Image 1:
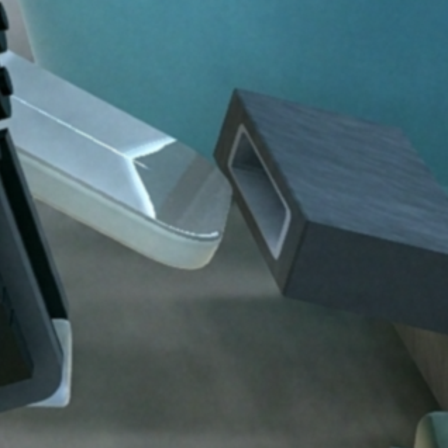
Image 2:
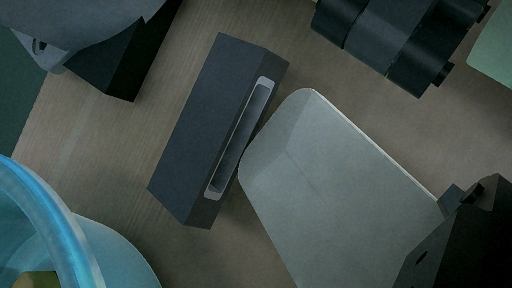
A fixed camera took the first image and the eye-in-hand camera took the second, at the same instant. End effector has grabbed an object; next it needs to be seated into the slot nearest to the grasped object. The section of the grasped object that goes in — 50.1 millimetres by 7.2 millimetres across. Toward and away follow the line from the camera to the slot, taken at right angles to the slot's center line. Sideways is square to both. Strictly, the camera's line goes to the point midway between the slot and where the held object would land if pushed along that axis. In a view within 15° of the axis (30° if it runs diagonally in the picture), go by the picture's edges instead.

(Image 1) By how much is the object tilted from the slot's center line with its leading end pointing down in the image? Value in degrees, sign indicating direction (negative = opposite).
14.6
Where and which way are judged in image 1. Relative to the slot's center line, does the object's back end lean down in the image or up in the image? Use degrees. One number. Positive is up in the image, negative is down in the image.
14.6
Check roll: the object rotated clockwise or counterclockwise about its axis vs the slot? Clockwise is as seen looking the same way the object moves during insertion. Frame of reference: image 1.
clockwise
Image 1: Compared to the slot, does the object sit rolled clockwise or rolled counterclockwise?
clockwise
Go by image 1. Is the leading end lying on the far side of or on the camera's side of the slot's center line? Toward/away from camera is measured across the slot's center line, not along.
camera's side
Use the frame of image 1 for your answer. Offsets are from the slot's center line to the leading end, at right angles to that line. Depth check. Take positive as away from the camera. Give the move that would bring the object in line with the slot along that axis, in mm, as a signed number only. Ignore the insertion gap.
+8.5
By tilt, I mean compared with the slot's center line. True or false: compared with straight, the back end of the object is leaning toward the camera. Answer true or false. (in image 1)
false
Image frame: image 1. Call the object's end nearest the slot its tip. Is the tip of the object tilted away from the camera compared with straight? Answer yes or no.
no
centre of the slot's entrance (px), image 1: (258, 188)
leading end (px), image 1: (221, 227)
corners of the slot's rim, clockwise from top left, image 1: (243, 128), (287, 211), (274, 253), (230, 167)
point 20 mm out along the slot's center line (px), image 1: (163, 165)
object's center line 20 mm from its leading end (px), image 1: (132, 179)
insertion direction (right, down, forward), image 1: [0.95, 0.22, 0.22]
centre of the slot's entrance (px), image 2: (239, 139)
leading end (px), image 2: (269, 127)
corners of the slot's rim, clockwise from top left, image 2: (257, 82), (271, 89), (221, 193), (206, 190)
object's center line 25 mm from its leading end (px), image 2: (292, 156)
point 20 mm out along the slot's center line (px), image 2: (266, 156)
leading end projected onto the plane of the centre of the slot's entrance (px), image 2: (259, 121)
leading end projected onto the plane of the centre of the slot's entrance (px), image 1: (257, 235)
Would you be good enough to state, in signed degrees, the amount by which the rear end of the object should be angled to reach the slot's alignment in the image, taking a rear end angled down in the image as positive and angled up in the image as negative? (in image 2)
-13.5°
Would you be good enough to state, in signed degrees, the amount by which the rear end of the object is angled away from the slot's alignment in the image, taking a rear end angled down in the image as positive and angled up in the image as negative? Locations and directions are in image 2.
+13.5°
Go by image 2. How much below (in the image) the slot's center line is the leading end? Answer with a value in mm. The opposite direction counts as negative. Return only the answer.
-11.4
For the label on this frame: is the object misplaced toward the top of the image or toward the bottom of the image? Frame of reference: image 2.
Top
